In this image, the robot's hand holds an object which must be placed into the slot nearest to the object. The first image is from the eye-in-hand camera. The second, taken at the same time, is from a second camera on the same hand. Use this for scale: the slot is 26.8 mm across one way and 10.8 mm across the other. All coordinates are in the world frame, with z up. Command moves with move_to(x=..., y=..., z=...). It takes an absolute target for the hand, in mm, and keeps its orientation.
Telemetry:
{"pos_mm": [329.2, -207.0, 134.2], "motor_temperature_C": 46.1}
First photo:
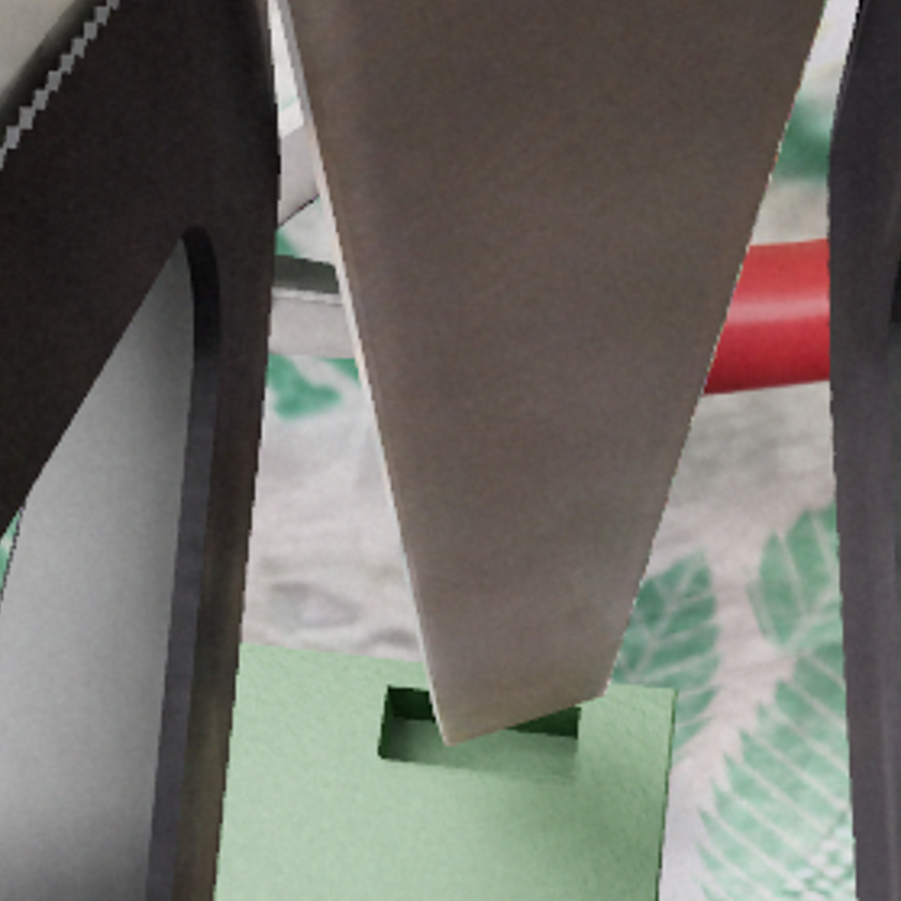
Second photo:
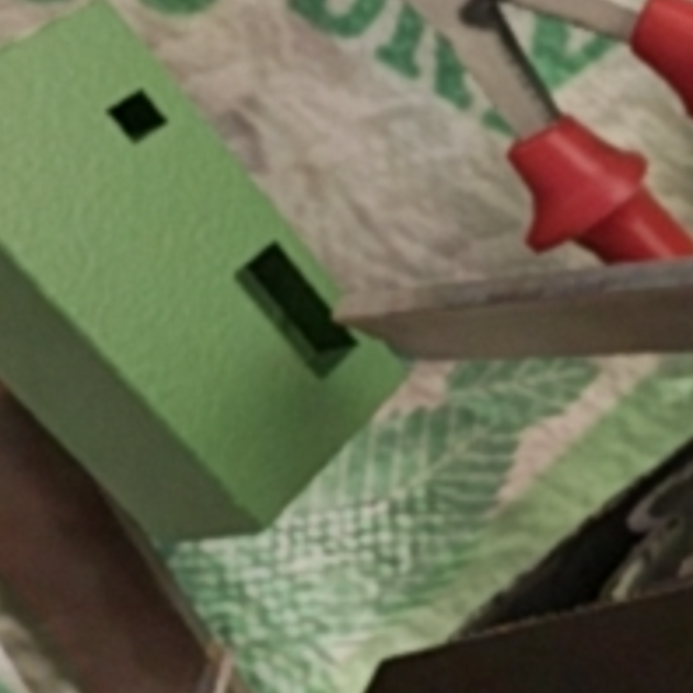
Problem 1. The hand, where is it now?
[329.2, -207.0, 134.2]
